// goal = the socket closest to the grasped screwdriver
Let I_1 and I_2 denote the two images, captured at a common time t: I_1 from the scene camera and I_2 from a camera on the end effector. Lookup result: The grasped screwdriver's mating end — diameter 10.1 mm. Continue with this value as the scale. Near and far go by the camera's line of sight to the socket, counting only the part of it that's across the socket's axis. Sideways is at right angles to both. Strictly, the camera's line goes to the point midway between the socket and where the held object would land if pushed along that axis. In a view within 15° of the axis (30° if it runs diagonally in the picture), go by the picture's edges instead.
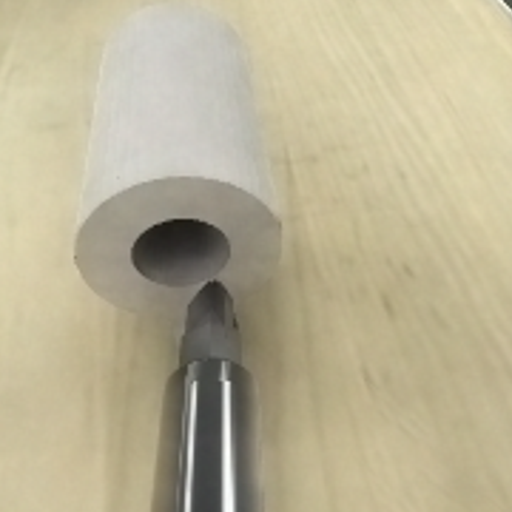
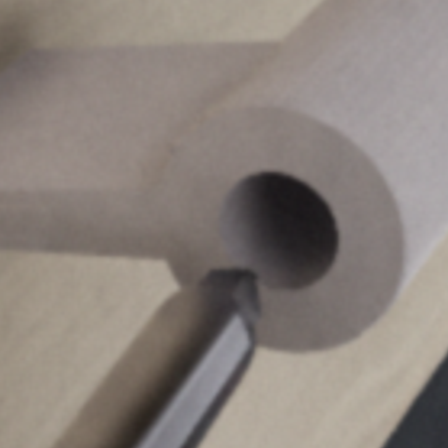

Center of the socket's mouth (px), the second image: (278, 231)
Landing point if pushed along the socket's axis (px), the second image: (258, 263)
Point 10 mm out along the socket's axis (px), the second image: (242, 272)
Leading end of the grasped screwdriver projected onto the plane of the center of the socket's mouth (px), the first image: (211, 262)
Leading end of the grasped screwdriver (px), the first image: (213, 286)
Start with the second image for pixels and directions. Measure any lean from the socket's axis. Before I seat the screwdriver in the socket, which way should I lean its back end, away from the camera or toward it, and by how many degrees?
Away from the camera, by 7 degrees.
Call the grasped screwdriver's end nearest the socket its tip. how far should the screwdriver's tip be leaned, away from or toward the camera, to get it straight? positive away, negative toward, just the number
-7°
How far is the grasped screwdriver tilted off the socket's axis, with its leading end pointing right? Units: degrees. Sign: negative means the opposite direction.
-2
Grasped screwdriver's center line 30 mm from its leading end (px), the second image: (160, 397)
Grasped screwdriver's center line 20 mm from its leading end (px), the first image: (209, 433)
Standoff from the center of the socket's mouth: 4.0 mm
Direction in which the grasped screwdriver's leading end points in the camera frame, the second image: [0.25, -0.31, 0.92]
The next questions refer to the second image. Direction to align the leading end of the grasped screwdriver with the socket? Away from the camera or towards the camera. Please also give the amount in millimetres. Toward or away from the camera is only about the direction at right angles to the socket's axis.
Towards, 4.2 mm
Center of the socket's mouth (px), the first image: (181, 254)
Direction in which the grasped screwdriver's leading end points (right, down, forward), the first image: [-0.08, -0.52, 0.85]
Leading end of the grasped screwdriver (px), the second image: (244, 279)
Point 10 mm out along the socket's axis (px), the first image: (183, 319)
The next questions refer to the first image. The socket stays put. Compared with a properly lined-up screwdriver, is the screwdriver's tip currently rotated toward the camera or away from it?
The tip is rotated 6° away from the camera.
